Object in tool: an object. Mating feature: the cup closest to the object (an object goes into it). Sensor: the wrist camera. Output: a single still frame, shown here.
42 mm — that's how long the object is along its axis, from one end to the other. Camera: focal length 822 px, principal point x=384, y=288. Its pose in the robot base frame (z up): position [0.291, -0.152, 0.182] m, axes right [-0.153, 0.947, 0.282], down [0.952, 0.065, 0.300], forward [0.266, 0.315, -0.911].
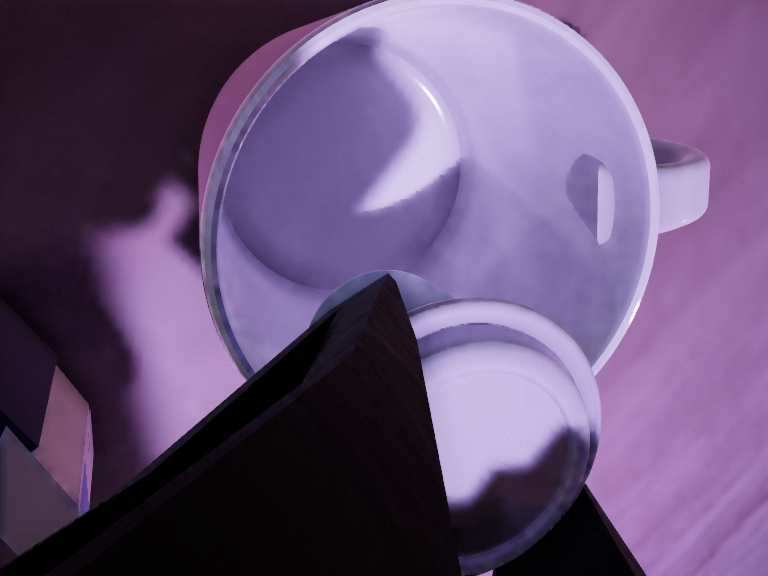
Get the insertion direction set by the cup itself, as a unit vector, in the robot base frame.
[0.00, 0.00, -1.00]
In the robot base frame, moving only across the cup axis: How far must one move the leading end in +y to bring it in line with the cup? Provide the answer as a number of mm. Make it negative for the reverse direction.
10.0
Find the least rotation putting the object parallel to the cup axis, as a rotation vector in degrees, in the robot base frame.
[0, 0, 0]
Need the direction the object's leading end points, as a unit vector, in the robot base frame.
[0.00, 0.01, -1.00]
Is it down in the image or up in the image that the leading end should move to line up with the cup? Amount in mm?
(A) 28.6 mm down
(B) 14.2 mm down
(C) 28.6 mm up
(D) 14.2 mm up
D
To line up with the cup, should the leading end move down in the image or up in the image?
Up
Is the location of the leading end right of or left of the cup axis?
Left
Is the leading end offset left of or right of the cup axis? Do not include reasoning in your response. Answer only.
Left
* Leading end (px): x=378, y=339
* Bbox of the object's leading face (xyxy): [304, 267, 449, 408]
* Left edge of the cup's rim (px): x=215, y=266
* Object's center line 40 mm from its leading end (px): x=470, y=462
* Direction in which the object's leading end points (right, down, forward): [-0.28, -0.30, 0.91]
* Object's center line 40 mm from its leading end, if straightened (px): x=472, y=460
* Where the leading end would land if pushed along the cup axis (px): x=376, y=337
